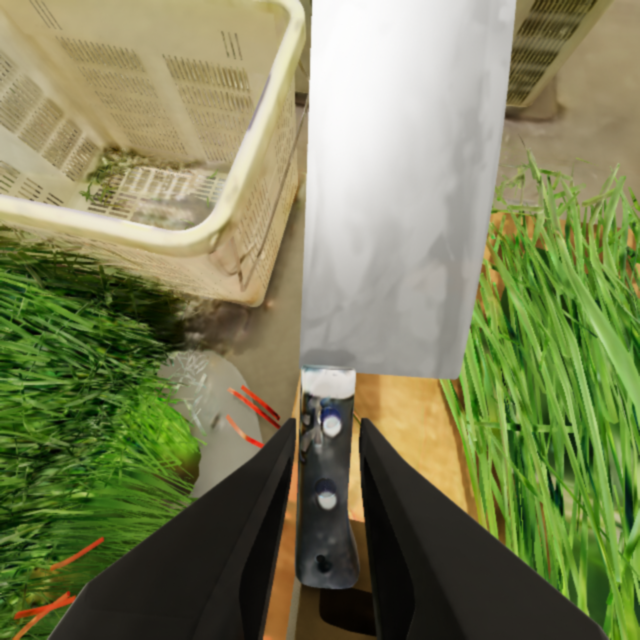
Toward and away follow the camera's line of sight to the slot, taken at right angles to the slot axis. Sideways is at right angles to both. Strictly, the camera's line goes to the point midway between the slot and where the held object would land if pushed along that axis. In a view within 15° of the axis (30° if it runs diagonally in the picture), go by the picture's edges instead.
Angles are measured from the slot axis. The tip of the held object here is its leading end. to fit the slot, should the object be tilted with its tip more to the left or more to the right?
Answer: left

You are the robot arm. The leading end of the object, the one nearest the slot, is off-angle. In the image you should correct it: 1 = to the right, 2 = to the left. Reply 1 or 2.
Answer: 2

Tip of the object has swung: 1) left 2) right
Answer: 2

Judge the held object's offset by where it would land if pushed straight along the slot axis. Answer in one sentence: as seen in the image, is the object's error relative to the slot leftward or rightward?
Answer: Its error is leftward.

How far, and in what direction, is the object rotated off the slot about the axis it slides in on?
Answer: 1.9 degrees counterclockwise

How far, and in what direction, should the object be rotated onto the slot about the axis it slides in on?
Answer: 1.9 degrees clockwise

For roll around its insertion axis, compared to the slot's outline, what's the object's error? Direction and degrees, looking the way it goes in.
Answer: Counterclockwise 1.9°

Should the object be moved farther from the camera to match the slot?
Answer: No

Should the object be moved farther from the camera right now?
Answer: No
